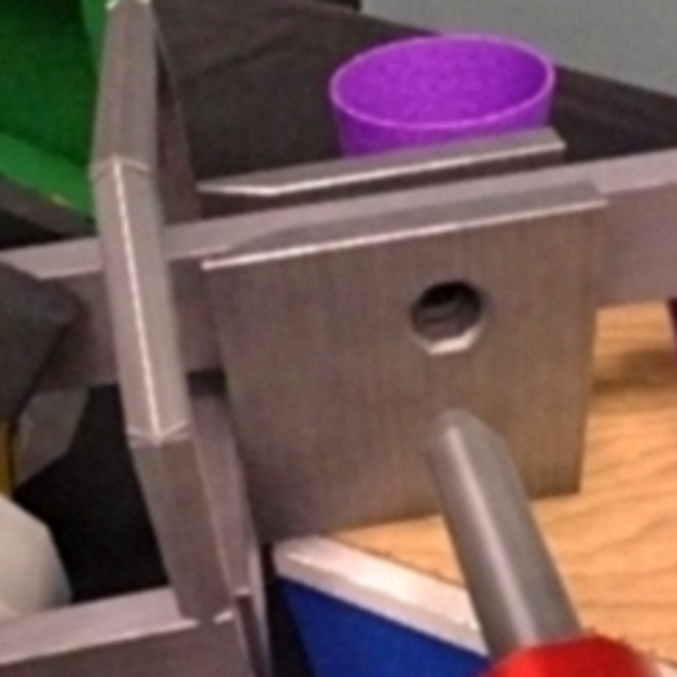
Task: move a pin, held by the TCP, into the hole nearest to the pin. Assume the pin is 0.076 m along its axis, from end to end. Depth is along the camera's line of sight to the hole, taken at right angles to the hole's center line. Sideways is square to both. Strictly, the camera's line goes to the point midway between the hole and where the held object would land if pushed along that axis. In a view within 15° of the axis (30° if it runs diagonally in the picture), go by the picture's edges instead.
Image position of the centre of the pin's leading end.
(451, 421)

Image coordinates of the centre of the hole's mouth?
(448, 316)

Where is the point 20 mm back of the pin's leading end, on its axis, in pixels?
(506, 567)

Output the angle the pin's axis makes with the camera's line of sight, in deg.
47

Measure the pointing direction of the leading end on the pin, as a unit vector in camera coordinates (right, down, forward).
[-0.13, -0.64, 0.76]

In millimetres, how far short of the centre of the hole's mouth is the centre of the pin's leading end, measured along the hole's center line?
22.7 mm

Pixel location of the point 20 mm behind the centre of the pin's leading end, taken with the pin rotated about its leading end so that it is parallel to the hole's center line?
(500, 562)

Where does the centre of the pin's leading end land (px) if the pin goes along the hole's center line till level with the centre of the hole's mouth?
(409, 304)

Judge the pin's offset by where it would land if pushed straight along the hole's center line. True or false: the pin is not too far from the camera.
True

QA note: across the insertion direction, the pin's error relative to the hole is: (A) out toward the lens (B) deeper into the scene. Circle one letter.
A

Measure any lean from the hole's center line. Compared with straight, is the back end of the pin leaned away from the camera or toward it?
Away from the camera
